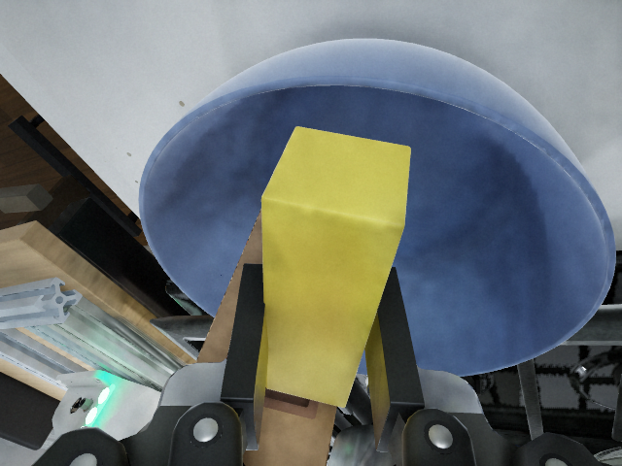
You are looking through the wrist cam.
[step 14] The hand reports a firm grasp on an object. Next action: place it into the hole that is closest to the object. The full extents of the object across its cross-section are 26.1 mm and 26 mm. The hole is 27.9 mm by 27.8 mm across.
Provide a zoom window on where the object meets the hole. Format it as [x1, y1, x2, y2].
[180, 96, 550, 466]
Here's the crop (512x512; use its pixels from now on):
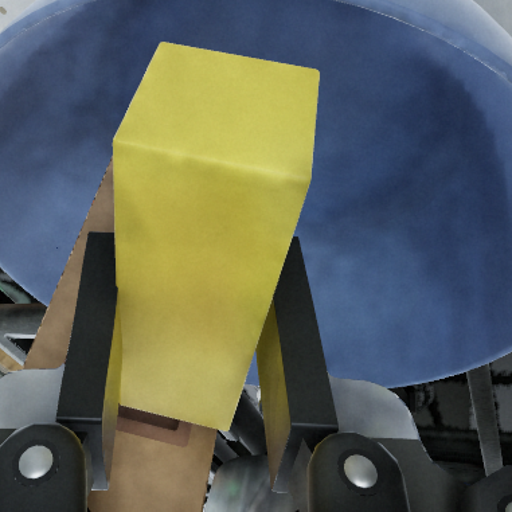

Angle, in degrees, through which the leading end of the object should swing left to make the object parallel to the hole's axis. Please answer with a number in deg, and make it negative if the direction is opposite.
0

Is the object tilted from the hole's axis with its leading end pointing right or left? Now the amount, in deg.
0°

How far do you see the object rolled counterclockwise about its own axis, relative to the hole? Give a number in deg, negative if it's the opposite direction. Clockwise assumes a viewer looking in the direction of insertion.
0

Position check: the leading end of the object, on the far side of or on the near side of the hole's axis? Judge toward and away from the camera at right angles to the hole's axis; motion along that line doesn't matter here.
Near side

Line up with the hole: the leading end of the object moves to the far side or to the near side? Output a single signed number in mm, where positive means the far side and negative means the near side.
1.5

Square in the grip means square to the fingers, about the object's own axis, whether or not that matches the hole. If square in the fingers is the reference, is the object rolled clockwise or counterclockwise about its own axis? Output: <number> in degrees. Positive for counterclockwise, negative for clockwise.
-12

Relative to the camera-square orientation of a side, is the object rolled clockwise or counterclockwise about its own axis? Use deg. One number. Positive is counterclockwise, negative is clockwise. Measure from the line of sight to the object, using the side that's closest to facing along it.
-4

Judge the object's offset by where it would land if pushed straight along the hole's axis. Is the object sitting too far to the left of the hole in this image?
No

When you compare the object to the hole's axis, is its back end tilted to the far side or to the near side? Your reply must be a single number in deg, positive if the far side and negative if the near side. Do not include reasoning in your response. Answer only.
5

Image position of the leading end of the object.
(184, 367)

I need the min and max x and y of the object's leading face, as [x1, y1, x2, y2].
[118, 311, 244, 433]

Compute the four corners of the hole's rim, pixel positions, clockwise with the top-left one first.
(99, 299), (201, 323), (177, 431), (62, 402)

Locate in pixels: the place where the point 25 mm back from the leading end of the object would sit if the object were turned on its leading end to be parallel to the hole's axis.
(192, 320)

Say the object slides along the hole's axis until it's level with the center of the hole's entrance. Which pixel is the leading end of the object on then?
(184, 370)
